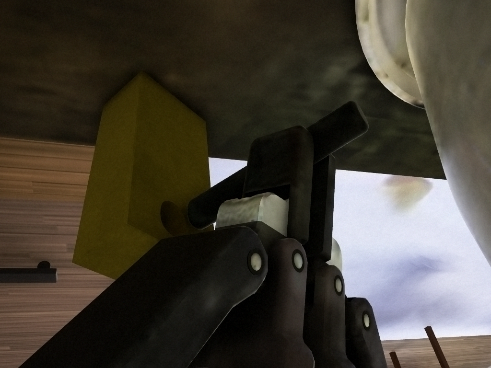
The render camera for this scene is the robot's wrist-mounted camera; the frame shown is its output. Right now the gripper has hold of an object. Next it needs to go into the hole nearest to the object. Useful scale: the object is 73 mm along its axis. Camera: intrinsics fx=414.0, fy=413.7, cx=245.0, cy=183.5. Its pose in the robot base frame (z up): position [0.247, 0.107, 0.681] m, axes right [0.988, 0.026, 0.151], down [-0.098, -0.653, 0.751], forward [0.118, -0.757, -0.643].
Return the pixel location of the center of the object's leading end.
[193, 216]

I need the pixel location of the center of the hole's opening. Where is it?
[173, 219]

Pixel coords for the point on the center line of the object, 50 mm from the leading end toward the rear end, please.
[301, 150]

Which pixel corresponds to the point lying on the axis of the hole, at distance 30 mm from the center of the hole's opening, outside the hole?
[234, 178]

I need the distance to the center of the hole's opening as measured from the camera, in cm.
15.7 cm

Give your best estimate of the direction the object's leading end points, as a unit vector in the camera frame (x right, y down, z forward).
[-0.77, 0.47, 0.44]

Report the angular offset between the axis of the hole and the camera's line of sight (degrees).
55°

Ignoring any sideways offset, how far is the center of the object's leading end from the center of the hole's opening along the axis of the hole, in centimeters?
0.39 cm

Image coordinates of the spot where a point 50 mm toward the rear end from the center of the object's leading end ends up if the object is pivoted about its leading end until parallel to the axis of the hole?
[300, 145]

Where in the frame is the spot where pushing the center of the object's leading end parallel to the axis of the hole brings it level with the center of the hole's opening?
[186, 221]

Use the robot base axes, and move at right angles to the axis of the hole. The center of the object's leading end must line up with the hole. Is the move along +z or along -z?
+z

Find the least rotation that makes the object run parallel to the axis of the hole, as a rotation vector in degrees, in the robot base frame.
[-2, 2, 0]

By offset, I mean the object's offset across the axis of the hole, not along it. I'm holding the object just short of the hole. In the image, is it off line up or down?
down

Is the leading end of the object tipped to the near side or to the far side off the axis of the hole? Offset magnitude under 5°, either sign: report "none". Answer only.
none

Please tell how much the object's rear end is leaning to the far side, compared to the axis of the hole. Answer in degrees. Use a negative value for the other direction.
-2

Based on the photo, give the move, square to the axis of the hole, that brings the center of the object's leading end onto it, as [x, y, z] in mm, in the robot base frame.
[-4.6, 5.3, 2.3]

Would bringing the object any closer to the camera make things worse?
No

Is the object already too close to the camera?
No
